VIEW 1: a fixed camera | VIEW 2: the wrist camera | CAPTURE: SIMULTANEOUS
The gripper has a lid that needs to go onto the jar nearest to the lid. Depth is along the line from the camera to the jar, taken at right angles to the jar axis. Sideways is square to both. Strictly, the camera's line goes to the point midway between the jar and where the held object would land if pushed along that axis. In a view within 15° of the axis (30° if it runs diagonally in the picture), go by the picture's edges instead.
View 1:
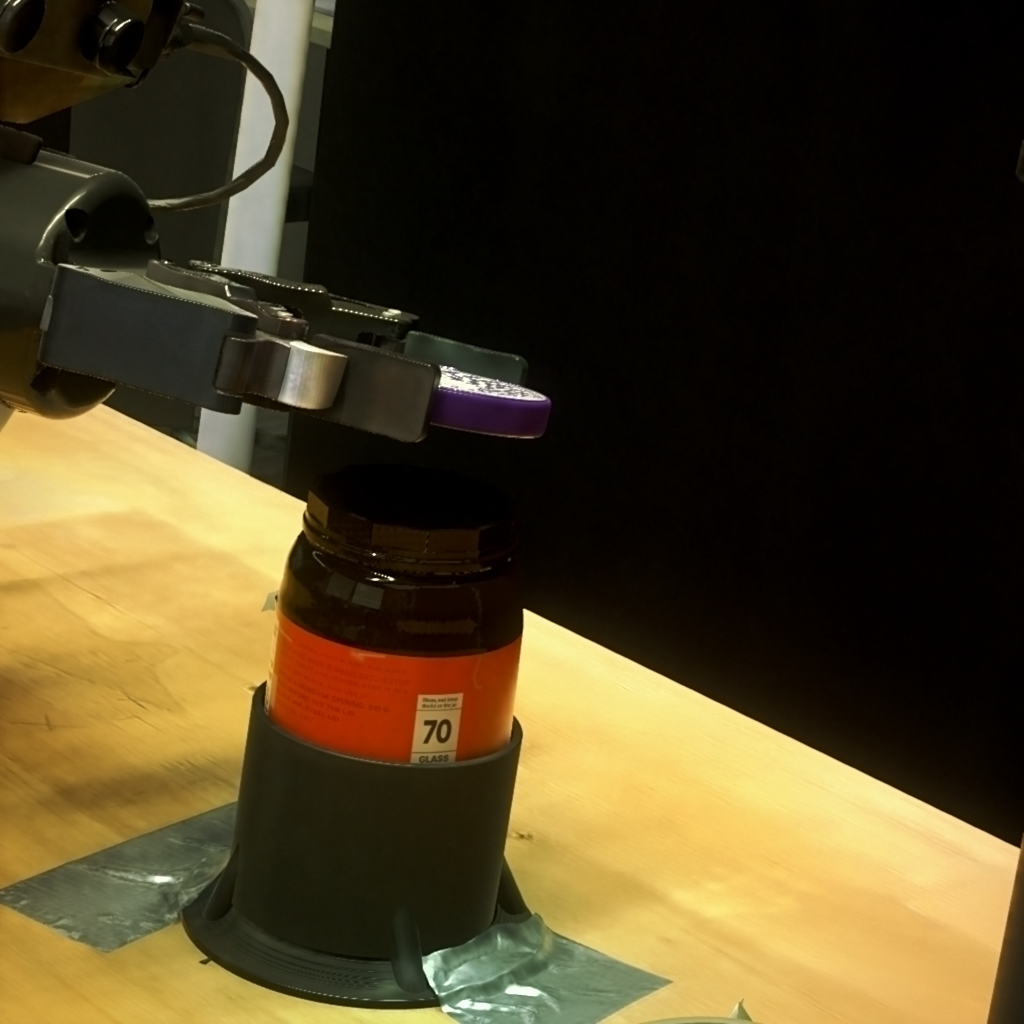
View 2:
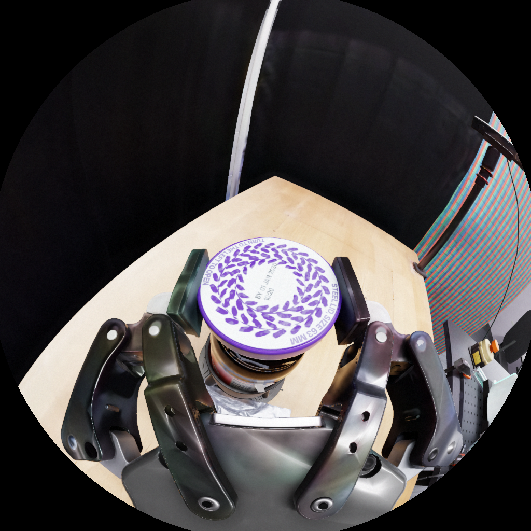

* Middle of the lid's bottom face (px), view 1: [429, 410]
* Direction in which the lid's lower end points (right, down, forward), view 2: [-0.03, 0.71, 0.71]
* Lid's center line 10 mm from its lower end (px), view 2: [270, 280]
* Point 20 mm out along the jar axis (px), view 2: [278, 299]
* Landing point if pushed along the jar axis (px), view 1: [420, 490]
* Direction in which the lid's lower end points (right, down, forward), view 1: [-0.21, 0.97, 0.14]
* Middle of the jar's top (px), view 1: [414, 496]

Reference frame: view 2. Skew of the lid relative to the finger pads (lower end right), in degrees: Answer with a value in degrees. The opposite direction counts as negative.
0
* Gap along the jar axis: 24.0 mm

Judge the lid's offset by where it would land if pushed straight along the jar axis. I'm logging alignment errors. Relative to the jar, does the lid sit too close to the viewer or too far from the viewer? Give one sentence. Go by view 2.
It sits too close to the viewer.
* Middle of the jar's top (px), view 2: [269, 317]

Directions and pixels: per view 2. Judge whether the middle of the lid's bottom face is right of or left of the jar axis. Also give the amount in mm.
Left, 5.3 mm

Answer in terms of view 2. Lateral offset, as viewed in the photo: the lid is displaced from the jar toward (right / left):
Left
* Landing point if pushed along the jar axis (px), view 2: [259, 316]
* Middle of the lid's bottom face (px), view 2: [269, 294]
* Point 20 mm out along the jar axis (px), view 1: [422, 428]

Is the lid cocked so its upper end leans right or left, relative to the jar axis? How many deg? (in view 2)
Left, 11°

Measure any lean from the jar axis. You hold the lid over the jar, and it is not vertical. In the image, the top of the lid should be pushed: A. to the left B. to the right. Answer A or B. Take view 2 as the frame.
B

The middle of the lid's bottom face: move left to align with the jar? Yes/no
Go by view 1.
Yes
